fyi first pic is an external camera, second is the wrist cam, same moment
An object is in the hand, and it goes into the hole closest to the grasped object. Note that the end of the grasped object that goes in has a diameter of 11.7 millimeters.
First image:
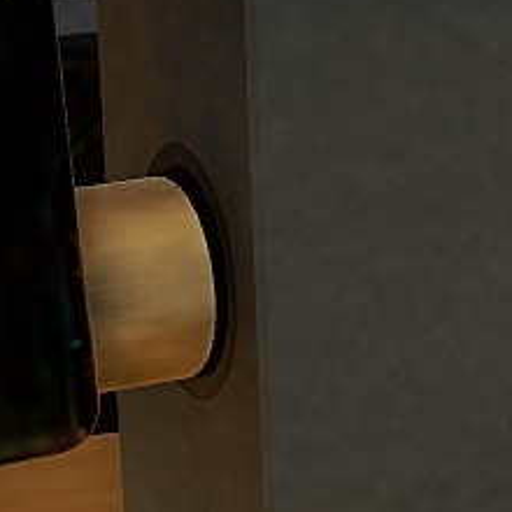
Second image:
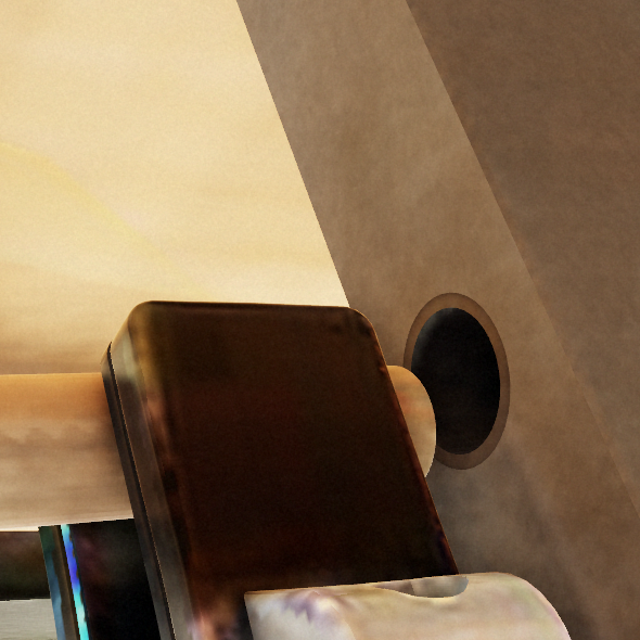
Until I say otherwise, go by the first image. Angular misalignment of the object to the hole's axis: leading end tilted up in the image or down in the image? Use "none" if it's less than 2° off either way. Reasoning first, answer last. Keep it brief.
Leading end at [183, 275]
10 mm back along its center line: [14, 302]
If it were straight, that would be at [15, 298]
The difference has a component of 3.9 px down in the image
At about 18.01 px/mm, that's 3.9 / 18.01 = 0.2 mm
Its back end leans asin(0.2 / 10) = 1° that way, so its leading end points up in the image
So: none
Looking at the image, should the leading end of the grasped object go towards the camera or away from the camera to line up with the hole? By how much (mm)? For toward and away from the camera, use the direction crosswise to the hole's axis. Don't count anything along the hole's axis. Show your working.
The first image: leading end at [183, 275], hole at [186, 271]
The second image: leading end at [401, 429], hole at [453, 380]
Let g be the gap along the axis, d the offset away from the first image's camera, and s the offset downward in the first image
s ≈ 0.2 mm
In the first image it looks 0.2 mm out along the axis: 0.94 g + 0.35 d = 0.2
In the second image it looks 5.0 mm out along the axis: 0.8 g - 0.45 d + 0.4 s = 5.0
Solving: g = 2.6 mm, d = -6.4 mm
So: 6.4 mm away
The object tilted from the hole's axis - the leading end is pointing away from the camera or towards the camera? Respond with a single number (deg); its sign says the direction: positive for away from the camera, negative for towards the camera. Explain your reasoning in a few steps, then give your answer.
Leading end at [183, 275]
10 mm back along its center line: [14, 302]
If it were straight, that would be at [15, 298]
The difference has a component of 1.4 px away from the camera
At about 5.02 px/mm, that's 1.4 / 5.02 = 0.3 mm
Its back end leans asin(0.3 / 10) = 2° that way, so its leading end points towards the camera
So: -2
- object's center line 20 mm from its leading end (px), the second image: [203, 439]
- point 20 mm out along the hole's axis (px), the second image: [255, 395]
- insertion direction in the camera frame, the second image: [0.85, -0.01, 0.52]
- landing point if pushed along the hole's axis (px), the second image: [425, 427]
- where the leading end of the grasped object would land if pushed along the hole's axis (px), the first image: [224, 269]
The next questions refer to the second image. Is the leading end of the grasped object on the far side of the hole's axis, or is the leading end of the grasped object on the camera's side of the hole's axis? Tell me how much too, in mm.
4.9 mm to the far side
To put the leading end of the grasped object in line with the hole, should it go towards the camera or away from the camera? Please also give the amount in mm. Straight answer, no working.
4.9 mm towards
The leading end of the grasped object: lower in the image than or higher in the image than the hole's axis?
lower
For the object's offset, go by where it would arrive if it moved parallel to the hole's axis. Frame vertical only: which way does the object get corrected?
Toward the top
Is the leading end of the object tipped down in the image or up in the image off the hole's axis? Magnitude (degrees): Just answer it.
2° down
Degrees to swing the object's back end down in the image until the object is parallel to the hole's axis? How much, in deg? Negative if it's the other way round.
2
